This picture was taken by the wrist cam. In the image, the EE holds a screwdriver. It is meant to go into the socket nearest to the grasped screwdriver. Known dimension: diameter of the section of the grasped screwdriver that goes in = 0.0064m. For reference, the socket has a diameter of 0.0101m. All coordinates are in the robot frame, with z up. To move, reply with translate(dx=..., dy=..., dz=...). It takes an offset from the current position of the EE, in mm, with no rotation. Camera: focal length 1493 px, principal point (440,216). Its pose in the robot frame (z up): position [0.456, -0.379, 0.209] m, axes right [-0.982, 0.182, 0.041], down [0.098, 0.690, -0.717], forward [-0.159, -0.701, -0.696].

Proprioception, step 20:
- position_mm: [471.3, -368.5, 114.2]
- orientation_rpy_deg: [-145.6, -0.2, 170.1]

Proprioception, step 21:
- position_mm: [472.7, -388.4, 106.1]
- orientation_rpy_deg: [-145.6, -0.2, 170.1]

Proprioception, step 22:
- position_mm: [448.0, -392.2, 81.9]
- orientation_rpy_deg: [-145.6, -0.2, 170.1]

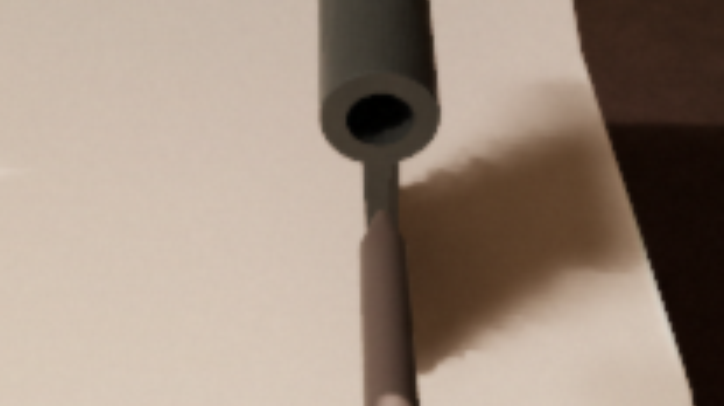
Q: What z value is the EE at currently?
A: 81.9 mm
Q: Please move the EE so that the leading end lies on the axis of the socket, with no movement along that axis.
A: translate(dx=-0.8, dy=0.1, dz=-4.1)
